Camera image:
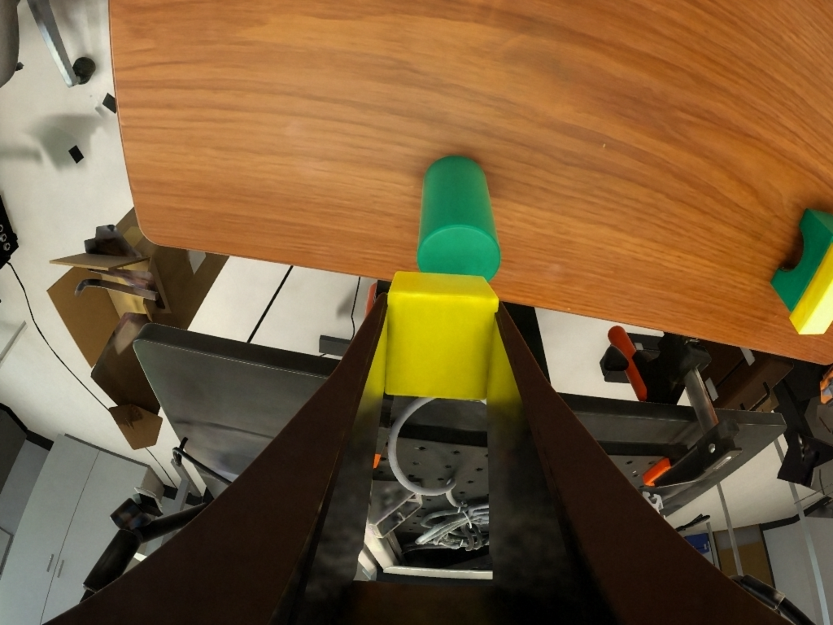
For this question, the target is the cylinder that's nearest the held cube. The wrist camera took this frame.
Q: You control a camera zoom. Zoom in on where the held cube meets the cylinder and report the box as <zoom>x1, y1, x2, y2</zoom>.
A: <zoom>330, 140, 630, 440</zoom>
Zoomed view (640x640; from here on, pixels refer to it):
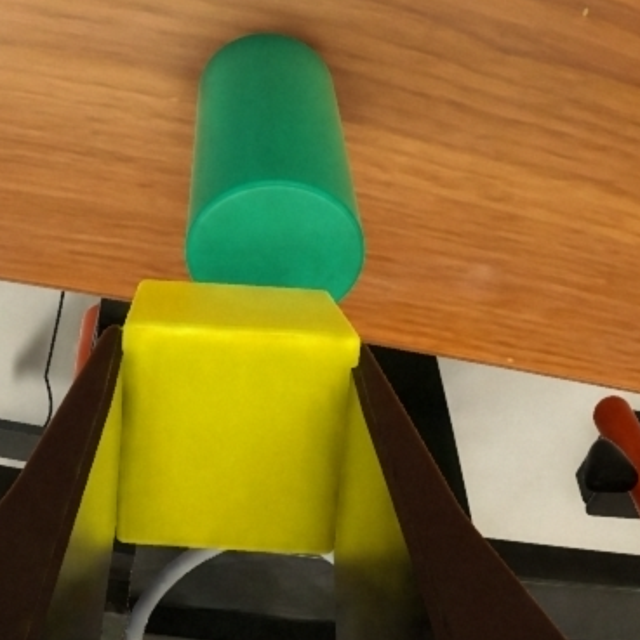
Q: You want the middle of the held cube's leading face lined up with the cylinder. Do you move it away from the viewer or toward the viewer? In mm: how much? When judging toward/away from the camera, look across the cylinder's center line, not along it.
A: Toward, 9.5 mm
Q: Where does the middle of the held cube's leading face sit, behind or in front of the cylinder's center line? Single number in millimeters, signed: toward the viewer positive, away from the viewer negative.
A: -9.5
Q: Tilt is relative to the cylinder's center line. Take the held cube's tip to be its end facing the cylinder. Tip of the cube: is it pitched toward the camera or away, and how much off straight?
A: Away, 27°
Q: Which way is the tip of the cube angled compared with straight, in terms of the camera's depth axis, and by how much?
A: Away from the camera, 27°
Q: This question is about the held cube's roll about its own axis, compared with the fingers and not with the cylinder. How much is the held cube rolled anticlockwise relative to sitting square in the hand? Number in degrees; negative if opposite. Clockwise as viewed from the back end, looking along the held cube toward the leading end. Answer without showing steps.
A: -1
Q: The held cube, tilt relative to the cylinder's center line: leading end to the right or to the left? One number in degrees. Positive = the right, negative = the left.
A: -2
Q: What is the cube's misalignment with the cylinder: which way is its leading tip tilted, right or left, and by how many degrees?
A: Left, 2 degrees
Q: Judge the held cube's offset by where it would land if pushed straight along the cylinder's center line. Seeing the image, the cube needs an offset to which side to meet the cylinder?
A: The right
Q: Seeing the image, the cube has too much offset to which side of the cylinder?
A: The left
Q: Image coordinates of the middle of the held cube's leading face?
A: x=227, y=378
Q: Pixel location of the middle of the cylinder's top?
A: x=275, y=258
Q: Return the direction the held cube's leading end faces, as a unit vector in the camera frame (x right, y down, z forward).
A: [0.03, -0.29, 0.96]
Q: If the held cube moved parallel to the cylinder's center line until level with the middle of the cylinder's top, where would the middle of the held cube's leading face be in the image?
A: x=229, y=303
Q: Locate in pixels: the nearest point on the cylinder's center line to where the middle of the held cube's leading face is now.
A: x=278, y=332
